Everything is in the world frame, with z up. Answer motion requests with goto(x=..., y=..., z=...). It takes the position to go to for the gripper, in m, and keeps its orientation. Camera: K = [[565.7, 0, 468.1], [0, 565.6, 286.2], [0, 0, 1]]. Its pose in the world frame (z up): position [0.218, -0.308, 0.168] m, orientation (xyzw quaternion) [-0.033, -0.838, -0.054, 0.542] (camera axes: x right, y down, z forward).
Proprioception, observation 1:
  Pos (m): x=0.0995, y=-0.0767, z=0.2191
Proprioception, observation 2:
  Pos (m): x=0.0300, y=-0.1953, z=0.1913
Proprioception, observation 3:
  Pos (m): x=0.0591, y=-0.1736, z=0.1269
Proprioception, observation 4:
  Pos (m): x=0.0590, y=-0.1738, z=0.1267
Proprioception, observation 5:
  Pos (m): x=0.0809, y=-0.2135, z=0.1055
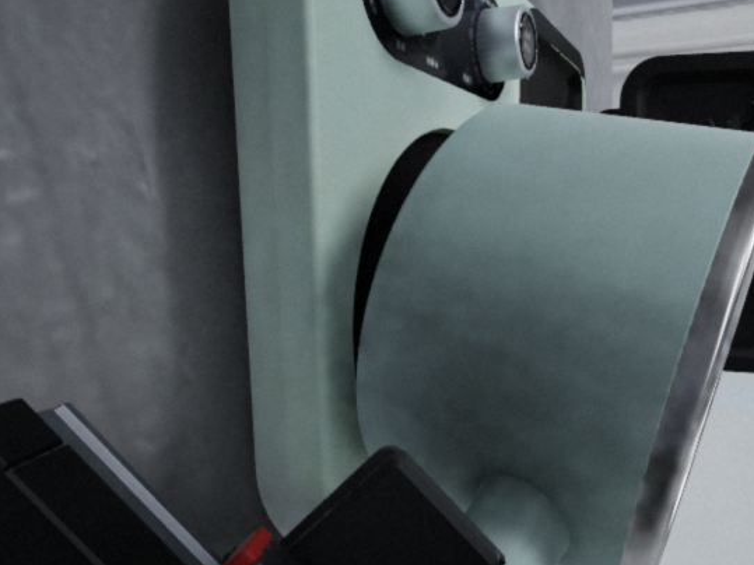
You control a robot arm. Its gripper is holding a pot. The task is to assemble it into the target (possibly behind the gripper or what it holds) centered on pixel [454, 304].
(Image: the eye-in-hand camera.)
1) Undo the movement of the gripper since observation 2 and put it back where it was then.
goto(x=0.0300, y=-0.1953, z=0.1913)

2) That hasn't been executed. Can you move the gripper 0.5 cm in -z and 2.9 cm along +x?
goto(x=0.1099, y=-0.2135, z=0.1005)
